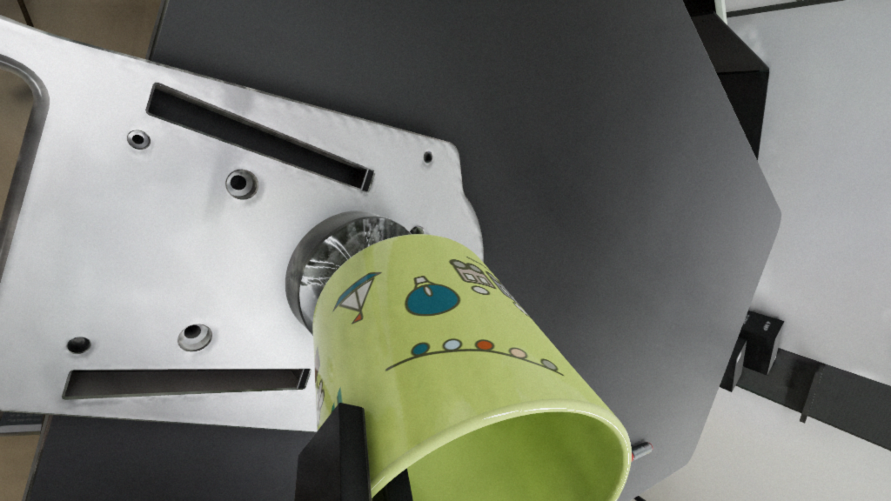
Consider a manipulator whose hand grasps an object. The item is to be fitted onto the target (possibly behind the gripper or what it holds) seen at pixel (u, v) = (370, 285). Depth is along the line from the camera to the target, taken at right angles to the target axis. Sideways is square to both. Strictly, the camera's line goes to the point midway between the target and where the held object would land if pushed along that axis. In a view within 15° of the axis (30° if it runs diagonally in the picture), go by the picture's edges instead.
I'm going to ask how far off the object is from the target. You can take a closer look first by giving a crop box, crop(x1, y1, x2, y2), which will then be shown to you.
crop(200, 11, 690, 501)
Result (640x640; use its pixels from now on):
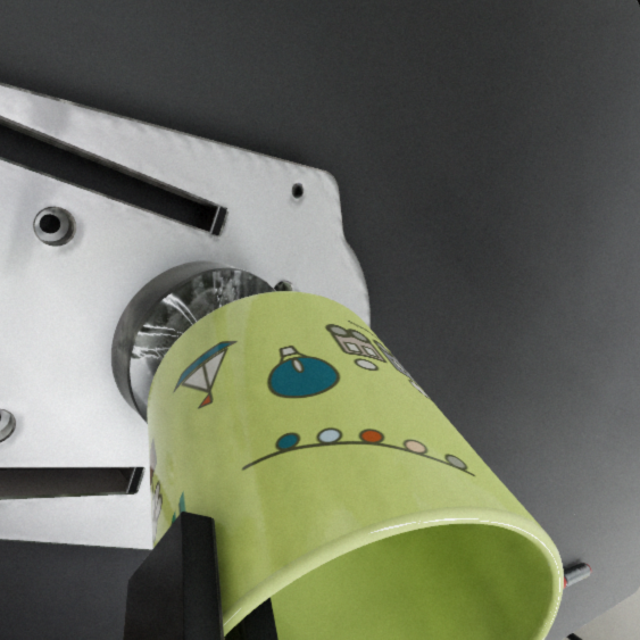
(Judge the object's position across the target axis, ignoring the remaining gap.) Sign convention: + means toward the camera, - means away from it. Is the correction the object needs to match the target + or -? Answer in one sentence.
The correction is +.
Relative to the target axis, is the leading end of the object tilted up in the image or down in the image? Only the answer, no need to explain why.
Up
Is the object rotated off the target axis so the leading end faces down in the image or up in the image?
Up
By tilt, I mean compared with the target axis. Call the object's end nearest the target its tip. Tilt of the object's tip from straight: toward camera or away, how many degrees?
Away, 11°
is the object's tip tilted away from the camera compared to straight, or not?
yes
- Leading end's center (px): [272, 397]
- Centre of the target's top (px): [222, 358]
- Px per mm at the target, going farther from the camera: 2.1
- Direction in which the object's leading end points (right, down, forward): [-0.31, -0.44, 0.84]
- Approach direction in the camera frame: [-0.64, -0.26, 0.72]
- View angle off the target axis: 37 degrees
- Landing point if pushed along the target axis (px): [229, 369]
